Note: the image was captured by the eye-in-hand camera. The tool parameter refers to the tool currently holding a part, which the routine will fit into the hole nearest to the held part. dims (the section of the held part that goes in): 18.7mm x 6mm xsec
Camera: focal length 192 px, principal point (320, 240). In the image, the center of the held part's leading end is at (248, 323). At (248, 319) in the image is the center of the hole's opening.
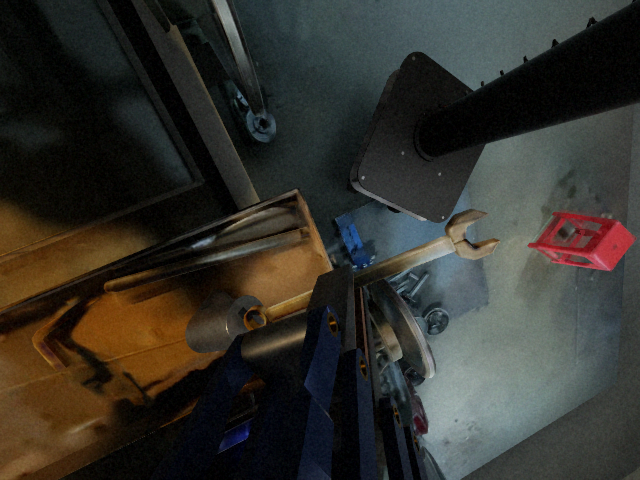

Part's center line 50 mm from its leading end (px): (307, 299)
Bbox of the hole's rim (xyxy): [237, 306, 258, 331]
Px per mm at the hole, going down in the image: 1.4
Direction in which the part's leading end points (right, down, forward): [-0.86, 0.43, 0.28]
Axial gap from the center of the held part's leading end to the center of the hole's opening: 6.5 mm
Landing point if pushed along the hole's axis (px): (242, 325)
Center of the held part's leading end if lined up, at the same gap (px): (254, 317)

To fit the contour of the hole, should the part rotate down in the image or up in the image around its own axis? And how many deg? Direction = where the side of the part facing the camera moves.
Down, 9°

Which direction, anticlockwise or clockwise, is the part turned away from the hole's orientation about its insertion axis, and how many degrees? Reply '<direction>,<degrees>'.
clockwise,9

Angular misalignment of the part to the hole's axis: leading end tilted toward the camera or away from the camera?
Toward

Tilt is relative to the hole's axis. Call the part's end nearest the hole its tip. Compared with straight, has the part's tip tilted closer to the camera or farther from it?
Closer to the camera.

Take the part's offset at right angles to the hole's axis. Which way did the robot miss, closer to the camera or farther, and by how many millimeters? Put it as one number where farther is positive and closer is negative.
-5.9 mm

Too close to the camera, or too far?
Too close.

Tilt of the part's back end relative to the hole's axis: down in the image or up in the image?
Up

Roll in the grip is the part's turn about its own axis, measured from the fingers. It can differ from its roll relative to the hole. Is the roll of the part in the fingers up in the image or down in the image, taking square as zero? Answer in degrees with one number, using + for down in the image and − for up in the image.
-10
